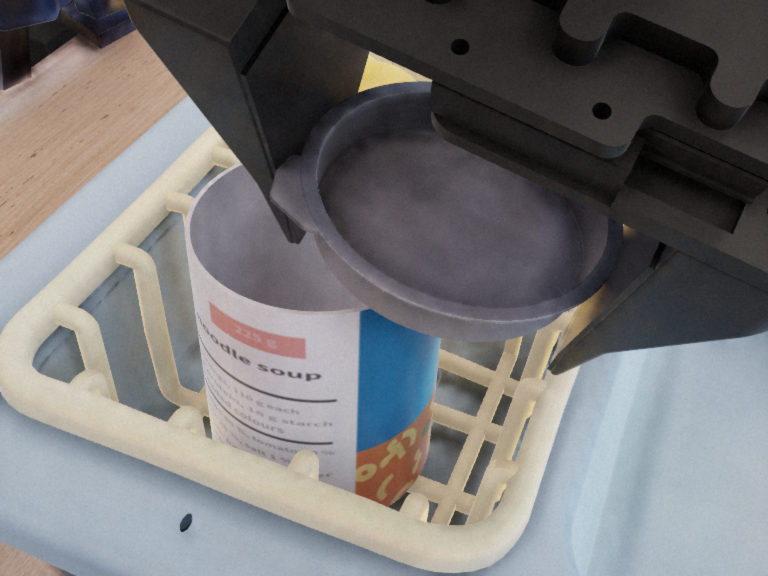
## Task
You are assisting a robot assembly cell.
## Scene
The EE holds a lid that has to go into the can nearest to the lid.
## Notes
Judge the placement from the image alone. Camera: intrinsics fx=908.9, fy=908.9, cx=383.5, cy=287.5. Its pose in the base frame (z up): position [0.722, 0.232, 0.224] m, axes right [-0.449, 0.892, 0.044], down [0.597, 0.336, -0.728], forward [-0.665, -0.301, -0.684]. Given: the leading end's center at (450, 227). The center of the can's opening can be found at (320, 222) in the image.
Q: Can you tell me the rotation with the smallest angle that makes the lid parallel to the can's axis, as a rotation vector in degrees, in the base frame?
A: [11, -2, 0]
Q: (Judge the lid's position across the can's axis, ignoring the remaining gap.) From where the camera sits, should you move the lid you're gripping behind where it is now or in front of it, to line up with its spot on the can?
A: Behind
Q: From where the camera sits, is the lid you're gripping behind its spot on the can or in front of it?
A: In front
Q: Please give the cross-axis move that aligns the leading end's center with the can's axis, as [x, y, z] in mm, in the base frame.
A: [-3.1, -33.1, 0.0]
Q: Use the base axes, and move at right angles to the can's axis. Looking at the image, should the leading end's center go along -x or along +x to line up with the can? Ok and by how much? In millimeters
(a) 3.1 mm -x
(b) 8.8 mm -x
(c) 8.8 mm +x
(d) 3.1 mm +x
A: a
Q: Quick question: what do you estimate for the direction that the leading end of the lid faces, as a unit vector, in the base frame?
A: [-0.04, -0.19, -0.98]
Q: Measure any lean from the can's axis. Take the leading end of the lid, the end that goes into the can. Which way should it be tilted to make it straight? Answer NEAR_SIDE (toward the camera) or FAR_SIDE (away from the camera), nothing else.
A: NEAR_SIDE
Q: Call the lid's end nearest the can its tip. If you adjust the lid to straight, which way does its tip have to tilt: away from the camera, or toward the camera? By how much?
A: Toward the camera, 7 degrees
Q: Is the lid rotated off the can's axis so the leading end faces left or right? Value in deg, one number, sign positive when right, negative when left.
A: -9
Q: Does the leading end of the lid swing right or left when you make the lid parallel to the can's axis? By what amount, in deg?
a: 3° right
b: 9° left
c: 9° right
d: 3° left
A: c
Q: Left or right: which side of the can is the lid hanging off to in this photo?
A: right
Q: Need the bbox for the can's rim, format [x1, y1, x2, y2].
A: [188, 149, 447, 311]
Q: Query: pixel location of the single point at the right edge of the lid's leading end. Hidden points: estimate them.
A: (584, 250)
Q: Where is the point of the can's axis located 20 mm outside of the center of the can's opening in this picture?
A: (319, 150)
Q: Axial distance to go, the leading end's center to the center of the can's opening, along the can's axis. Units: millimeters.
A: 14.2 mm
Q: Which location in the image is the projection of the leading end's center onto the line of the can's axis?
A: (319, 172)
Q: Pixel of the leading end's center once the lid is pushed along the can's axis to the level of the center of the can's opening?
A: (444, 277)
